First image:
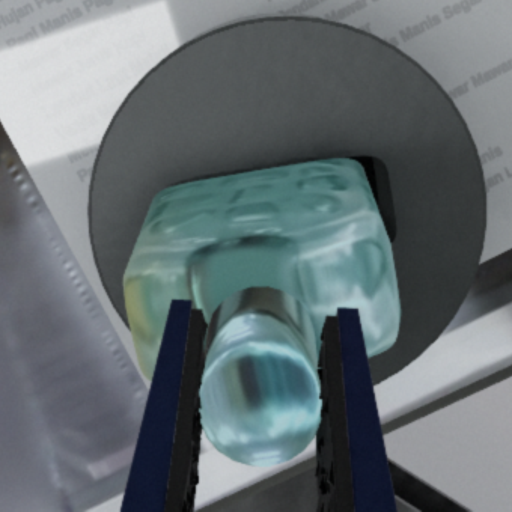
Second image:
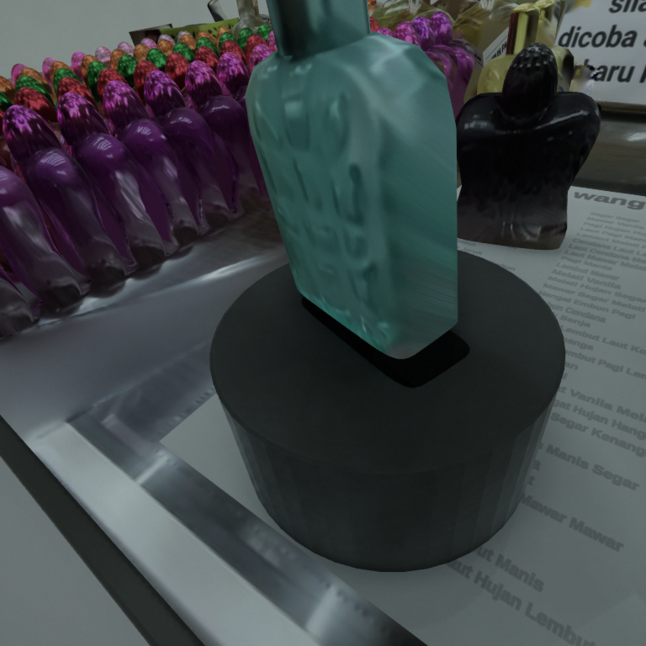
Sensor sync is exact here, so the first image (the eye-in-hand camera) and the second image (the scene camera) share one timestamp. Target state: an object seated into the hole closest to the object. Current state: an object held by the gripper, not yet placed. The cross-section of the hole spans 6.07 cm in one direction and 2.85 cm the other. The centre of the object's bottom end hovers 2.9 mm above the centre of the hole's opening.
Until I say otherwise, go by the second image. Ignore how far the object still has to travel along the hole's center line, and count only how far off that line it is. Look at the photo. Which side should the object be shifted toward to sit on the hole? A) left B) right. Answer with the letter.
B

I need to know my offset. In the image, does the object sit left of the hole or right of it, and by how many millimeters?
Left of it, 2 mm

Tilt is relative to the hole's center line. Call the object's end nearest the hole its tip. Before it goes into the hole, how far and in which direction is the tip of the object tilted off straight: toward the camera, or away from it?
2° away from the camera

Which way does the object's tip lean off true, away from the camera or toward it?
Away

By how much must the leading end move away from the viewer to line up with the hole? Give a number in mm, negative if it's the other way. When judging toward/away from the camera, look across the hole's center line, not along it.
-6
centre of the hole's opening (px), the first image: (286, 217)
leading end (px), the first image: (262, 216)
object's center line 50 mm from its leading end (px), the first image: (261, 284)
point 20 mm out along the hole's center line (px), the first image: (288, 234)
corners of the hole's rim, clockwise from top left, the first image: (171, 186), (385, 150), (400, 248), (189, 282)
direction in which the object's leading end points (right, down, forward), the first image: [0.05, -0.25, 0.97]
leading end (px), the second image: (369, 304)
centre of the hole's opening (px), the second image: (377, 321)
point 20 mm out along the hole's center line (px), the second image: (374, 271)
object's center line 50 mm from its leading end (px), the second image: (344, 159)
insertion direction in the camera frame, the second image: [0.11, 0.78, 0.62]
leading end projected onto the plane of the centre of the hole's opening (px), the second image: (369, 310)
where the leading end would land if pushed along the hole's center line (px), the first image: (262, 214)
